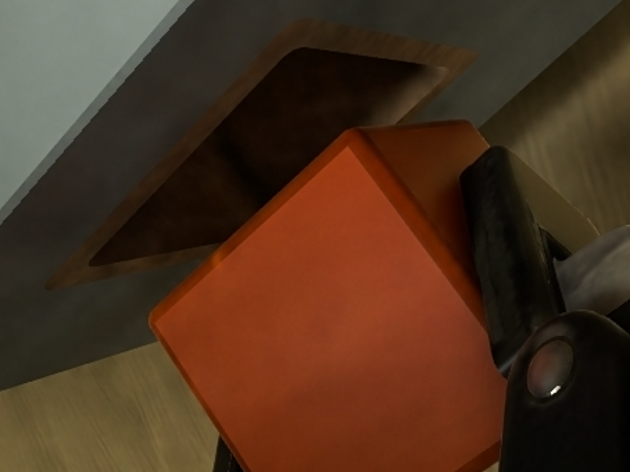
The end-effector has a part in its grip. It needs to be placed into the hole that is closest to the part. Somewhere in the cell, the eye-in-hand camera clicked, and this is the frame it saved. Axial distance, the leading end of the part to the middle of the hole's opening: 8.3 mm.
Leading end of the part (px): (318, 204)
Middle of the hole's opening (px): (286, 159)
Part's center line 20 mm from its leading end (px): (403, 322)
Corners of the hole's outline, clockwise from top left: (293, 45), (454, 68), (281, 231), (81, 269)
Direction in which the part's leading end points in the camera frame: [-0.59, -0.78, 0.18]
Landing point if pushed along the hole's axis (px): (286, 158)
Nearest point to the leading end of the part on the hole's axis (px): (317, 205)
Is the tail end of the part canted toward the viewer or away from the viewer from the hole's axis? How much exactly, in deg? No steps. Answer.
Away, 4°
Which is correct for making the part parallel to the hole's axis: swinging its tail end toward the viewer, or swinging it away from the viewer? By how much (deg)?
Toward, 4°
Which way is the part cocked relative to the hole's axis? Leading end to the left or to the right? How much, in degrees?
Left, 1°
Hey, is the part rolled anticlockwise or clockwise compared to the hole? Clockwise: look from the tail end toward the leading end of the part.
Clockwise
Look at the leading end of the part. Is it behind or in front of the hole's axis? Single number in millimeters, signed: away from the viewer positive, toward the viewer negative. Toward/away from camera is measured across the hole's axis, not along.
-0.1
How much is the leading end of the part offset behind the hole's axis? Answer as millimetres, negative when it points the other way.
-0.1
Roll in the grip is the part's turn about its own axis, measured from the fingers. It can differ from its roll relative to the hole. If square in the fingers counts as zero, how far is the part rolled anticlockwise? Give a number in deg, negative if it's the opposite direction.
0
